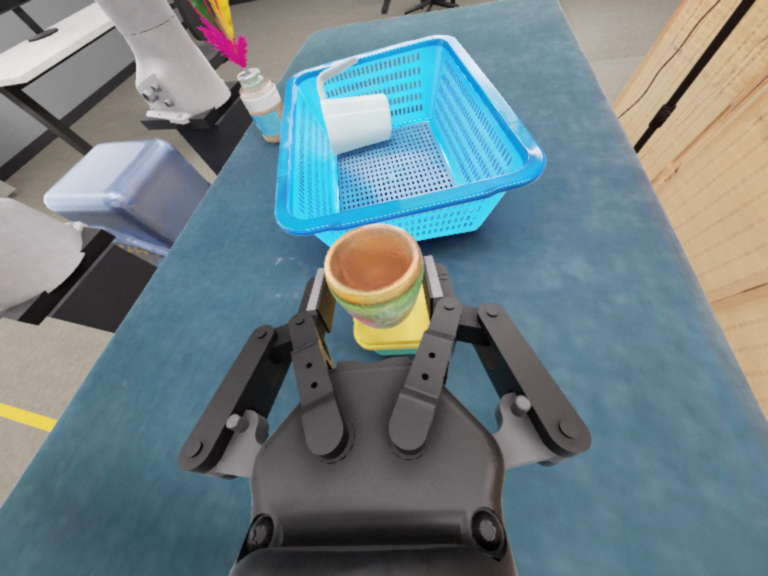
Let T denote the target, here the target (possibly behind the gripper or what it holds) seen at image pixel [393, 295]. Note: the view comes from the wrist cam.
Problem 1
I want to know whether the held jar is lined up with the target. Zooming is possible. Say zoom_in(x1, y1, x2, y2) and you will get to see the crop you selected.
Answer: zoom_in(280, 230, 530, 480)
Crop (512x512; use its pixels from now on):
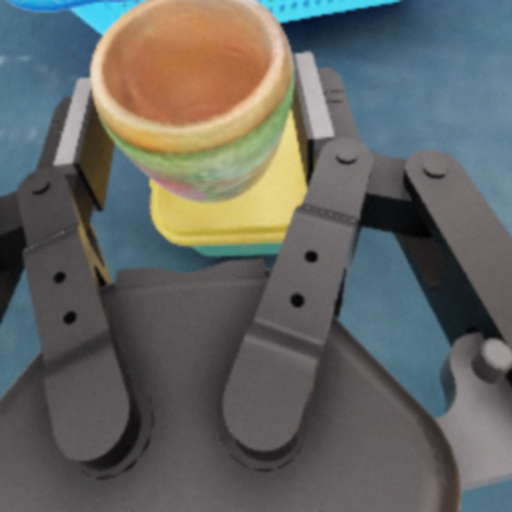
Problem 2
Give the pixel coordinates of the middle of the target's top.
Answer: [231, 134]
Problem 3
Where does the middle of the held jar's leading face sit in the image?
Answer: [212, 149]
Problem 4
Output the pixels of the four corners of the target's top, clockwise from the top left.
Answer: [162, 61], [299, 49], [318, 225], [153, 232]
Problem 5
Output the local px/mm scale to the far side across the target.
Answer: 2.0
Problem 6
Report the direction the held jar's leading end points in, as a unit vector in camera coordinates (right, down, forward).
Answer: [0.14, 0.58, 0.80]
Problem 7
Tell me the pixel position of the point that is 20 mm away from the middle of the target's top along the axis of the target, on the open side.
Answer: [226, 113]
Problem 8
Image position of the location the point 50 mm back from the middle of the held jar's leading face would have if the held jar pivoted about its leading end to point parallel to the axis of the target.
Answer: [187, 78]
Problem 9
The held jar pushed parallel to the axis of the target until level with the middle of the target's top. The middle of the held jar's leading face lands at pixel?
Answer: [222, 177]
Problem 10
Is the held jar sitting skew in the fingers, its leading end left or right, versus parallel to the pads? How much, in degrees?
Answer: Right, 1°
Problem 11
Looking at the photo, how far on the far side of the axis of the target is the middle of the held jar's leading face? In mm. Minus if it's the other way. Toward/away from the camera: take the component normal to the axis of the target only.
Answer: -18.0
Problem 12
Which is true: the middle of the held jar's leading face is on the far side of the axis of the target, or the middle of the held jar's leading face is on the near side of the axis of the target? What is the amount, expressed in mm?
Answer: Near side, 18.0 mm
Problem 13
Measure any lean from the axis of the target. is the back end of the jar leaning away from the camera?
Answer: yes
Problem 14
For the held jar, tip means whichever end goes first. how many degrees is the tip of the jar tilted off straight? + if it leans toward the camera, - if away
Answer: +8°
